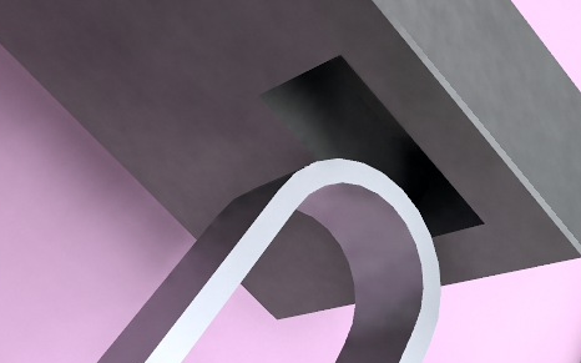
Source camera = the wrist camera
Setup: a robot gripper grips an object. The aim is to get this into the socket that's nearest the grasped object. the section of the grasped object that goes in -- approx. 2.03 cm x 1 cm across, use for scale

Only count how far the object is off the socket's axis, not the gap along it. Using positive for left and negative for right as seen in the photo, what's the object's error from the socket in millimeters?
-2.2 mm

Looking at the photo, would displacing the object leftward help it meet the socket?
Yes

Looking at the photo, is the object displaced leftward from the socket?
No

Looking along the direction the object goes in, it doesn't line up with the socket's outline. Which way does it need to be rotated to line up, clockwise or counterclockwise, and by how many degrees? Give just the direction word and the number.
clockwise 2.3

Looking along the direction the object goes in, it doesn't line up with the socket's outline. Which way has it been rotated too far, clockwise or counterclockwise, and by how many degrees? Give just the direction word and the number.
counterclockwise 2.3

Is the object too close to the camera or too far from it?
Too close

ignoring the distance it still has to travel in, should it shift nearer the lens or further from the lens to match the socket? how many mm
further from the lens, 2.8 mm

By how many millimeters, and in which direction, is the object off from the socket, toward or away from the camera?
2.8 mm toward the camera
